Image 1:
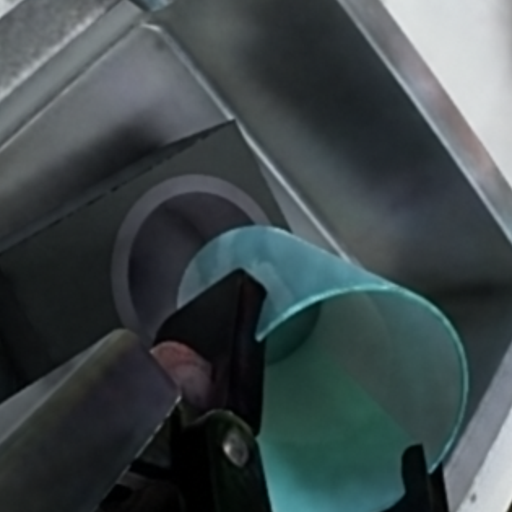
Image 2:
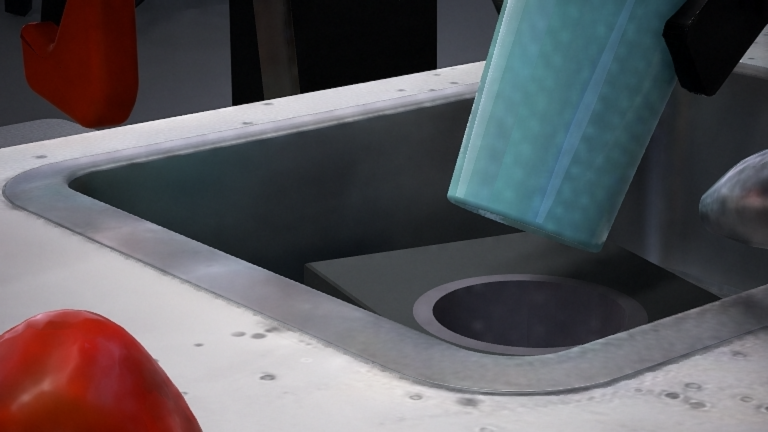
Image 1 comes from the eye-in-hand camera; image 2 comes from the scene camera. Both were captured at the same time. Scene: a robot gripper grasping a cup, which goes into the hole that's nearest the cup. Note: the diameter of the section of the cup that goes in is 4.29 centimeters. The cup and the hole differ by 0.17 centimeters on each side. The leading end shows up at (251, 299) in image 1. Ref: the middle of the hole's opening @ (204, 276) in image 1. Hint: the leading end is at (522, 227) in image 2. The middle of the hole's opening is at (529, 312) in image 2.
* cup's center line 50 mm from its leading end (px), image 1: (322, 378)
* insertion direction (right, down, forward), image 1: [-0.54, 0.25, 0.80]
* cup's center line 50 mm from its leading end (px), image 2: (593, 26)
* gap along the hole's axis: 19 mm
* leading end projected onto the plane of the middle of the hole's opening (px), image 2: (520, 302)
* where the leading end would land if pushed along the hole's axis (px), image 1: (212, 300)
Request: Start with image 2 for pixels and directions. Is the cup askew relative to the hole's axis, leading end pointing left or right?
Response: left
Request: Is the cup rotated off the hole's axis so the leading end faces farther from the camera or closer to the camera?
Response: closer
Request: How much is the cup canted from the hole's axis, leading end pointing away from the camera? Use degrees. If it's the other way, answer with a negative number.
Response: -20
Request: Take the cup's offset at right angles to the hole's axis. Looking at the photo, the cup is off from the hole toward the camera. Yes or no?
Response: No
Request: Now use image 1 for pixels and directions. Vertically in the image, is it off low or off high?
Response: Low
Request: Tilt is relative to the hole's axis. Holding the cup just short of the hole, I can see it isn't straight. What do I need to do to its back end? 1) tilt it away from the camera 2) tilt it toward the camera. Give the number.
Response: 1
